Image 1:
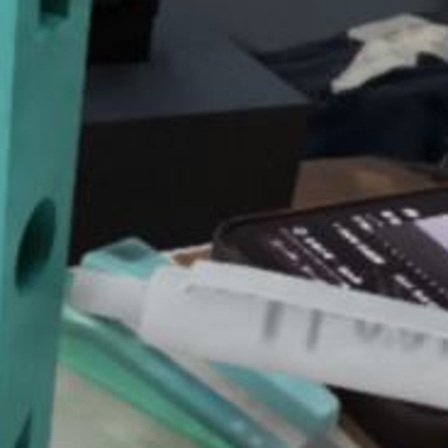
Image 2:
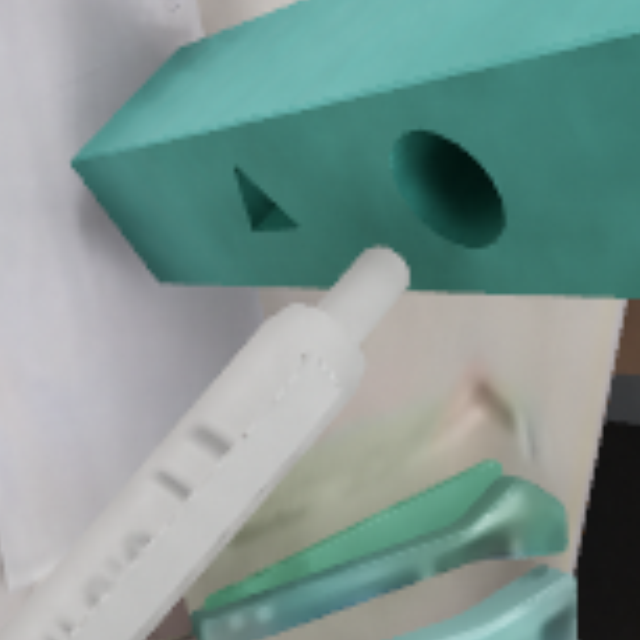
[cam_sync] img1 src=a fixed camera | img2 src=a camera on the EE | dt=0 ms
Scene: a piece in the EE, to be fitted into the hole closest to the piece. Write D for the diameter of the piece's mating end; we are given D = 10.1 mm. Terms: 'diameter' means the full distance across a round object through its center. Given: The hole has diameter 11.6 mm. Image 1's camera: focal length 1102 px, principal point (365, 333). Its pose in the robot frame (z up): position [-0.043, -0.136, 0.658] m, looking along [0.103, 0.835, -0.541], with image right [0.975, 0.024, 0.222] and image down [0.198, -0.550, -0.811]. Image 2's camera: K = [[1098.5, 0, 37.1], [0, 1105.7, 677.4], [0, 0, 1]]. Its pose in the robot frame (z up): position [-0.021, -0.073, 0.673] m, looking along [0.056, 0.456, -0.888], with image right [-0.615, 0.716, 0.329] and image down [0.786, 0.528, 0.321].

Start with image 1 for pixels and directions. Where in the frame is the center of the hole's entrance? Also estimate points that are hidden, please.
(36, 247)
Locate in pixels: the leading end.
(75, 288)
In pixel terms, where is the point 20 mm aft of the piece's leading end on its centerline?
(240, 323)
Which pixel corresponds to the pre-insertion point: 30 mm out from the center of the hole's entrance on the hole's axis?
(296, 318)
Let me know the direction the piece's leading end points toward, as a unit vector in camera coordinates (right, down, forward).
[-0.98, -0.21, -0.02]
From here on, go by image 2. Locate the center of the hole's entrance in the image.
(445, 191)
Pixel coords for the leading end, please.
(390, 263)
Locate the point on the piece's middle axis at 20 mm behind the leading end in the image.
(245, 432)
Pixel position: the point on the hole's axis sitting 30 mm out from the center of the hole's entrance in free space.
(191, 454)
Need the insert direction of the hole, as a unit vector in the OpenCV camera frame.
[0.70, -0.72, 0.00]
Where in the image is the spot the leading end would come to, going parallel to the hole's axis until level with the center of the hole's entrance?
(417, 235)
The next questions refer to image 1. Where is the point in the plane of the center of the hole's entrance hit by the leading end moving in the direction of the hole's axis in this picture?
(47, 280)
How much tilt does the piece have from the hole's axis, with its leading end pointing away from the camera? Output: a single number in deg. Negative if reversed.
-1
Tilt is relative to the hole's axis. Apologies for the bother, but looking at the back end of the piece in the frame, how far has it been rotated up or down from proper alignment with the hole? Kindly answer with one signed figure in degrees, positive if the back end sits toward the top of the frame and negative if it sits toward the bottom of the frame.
+3°
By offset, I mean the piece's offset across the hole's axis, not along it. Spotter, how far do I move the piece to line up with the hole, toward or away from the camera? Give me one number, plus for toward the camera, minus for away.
+7 mm
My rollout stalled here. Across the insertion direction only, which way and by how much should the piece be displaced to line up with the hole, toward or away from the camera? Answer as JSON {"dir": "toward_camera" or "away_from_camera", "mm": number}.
{"dir": "toward_camera", "mm": 7}
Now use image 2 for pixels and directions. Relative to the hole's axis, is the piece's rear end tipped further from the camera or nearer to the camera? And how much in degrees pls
1° nearer
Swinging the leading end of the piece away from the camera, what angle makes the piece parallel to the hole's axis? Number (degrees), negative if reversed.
-1
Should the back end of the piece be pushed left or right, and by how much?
Left, 3°
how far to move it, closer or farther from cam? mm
closer, 8 mm
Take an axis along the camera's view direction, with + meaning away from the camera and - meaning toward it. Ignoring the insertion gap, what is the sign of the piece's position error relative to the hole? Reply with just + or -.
+
